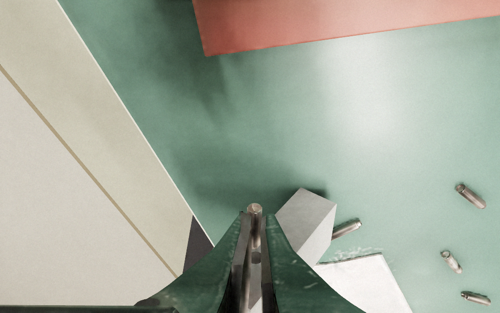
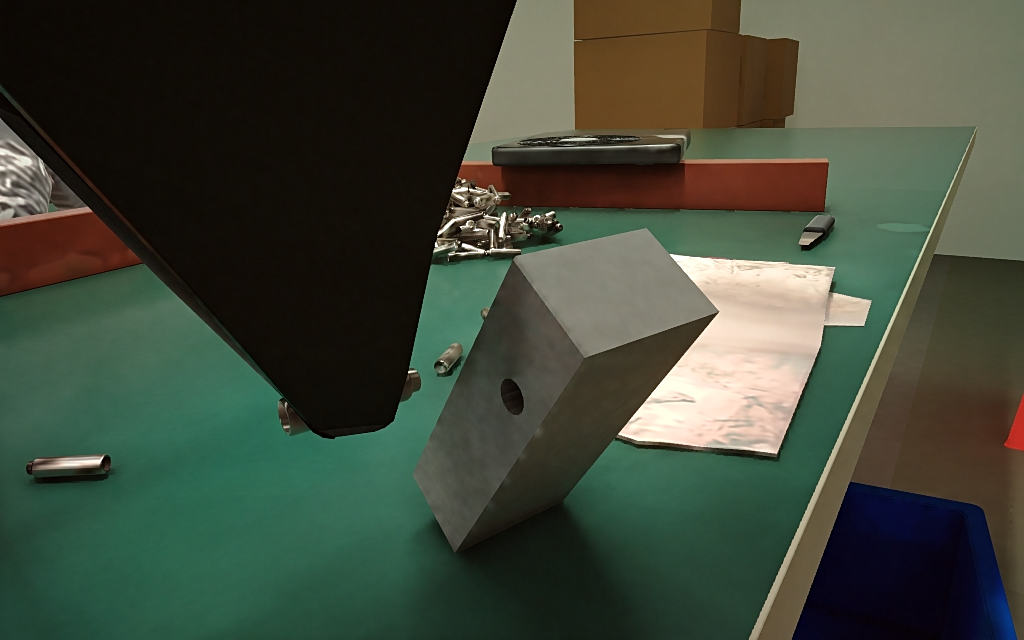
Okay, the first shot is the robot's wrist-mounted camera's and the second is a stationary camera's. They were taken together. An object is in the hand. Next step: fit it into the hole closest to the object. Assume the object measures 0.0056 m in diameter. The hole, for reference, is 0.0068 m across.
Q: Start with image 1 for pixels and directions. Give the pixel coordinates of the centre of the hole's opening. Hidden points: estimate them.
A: (255, 257)
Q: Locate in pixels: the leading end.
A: (253, 246)
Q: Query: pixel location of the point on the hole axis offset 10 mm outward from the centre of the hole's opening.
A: (255, 242)
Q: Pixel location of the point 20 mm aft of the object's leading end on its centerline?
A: (254, 209)
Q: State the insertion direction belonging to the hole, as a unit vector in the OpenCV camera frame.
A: [0.02, 0.79, 0.61]
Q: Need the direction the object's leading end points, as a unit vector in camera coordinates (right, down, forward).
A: [-0.01, 0.79, 0.61]
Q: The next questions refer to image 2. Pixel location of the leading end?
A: (416, 378)
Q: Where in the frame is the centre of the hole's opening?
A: (511, 397)
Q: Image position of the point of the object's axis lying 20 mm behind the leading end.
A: (291, 416)
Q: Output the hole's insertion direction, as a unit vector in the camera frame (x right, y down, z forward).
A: [0.79, -0.22, 0.57]
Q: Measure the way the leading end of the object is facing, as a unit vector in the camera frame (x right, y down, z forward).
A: [0.81, -0.22, 0.55]
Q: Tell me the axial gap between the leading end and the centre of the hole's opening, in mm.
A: 18.7 mm
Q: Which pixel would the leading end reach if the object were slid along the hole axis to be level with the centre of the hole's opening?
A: (511, 349)
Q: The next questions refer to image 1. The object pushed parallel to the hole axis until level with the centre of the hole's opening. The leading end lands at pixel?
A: (254, 275)
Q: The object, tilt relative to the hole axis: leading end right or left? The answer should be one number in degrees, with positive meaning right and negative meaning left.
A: -1
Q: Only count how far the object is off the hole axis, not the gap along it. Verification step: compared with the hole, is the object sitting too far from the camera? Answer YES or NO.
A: NO
